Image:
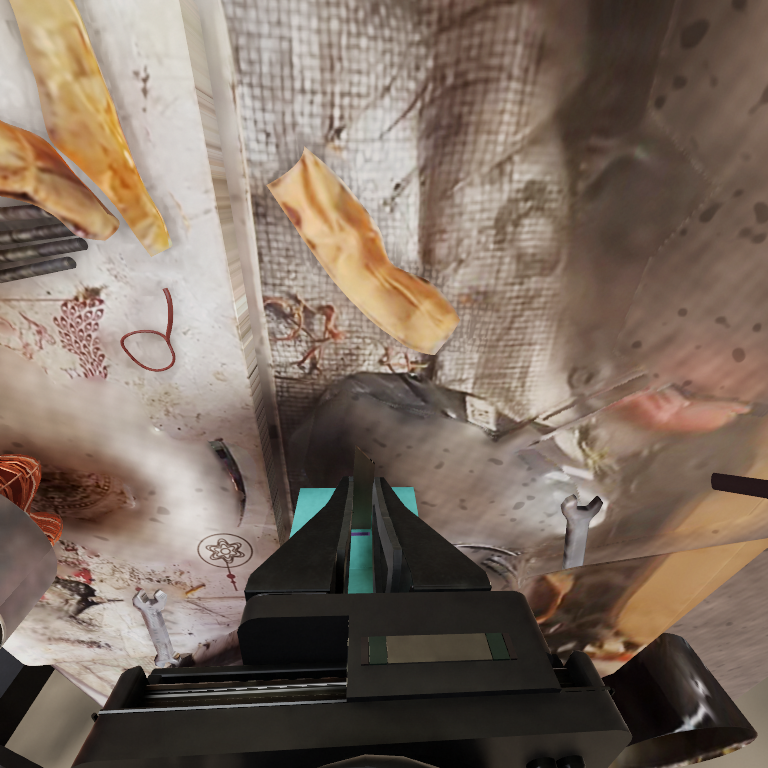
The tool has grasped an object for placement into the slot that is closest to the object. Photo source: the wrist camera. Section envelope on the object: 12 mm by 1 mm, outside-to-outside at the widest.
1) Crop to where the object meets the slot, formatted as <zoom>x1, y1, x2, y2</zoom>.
<zoom>320, 470, 420, 570</zoom>
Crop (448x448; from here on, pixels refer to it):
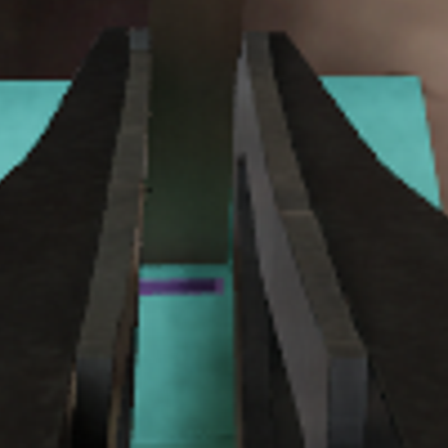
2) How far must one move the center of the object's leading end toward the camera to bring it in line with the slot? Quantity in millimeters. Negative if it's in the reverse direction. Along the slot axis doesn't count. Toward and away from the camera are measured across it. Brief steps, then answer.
Leading end at (178, 262), slot at (163, 287)
Gap along the axis ≈ 1.2 mm
Pushed straight in, it lands at (178, 268)
Its miss has a component of 18.4 px away from the camera
Scale that way ≈ 7.23 px/mm
Offset = 18.4 / 7.23 = 2.5 mm
So: 2.5
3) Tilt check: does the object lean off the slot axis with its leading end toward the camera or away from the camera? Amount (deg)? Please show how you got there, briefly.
If it were straight, the object would be seen about 36° from end-on
It's seen about 31° from end-on
Its rear end leans 36 - 31 = 5° toward the camera, so its leading end points away from the camera
So: away, 5°
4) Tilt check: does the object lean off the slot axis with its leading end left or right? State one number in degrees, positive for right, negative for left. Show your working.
Leading end at (178, 262)
30 mm back along its center line: (185, 111)
If it were straight, that would be at (180, 91)
The difference has a component of 4.8 px right
At about 8.89 px/mm, that's 4.8 / 8.89 = 0.5 mm
Its rear end leans asin(0.5 / 30) = 1° that way, so its leading end points left
So: -1
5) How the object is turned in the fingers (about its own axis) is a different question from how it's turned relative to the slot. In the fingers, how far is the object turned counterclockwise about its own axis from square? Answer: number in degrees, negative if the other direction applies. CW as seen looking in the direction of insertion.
0
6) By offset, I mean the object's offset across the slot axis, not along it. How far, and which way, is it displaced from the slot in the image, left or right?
1.8 mm right
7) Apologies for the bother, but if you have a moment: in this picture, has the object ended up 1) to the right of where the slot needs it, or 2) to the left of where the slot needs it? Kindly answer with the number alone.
1
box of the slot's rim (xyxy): [110, 279, 216, 295]
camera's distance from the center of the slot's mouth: 19.8 cm
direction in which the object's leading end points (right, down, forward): [-0.07, 0.82, 0.57]
